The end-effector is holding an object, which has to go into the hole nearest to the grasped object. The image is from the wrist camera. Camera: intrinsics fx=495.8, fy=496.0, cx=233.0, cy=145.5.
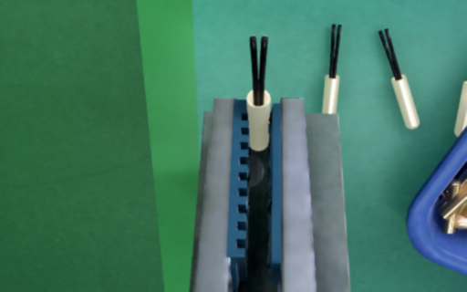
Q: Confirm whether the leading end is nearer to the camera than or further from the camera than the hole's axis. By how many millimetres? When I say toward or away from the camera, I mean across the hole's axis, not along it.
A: 2 mm further
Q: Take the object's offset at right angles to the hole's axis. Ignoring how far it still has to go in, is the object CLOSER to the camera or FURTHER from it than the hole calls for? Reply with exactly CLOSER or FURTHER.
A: FURTHER
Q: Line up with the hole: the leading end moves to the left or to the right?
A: Left
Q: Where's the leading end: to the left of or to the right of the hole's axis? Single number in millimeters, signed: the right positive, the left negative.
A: +4
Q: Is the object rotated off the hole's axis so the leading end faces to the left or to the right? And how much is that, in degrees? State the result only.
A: 1 deg right
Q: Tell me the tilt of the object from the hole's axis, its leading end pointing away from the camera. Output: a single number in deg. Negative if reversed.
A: -1
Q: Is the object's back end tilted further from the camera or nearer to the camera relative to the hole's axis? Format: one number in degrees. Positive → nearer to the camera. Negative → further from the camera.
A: -1
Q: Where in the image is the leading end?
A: [258, 144]
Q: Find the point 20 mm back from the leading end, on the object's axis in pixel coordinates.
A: [258, 104]
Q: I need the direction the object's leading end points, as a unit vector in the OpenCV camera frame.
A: [0.04, 0.49, 0.87]
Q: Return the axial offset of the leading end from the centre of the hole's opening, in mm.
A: 13
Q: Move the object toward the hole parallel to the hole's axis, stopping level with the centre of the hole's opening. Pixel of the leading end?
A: [258, 164]
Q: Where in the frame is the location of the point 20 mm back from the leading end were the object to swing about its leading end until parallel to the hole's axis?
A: [259, 105]
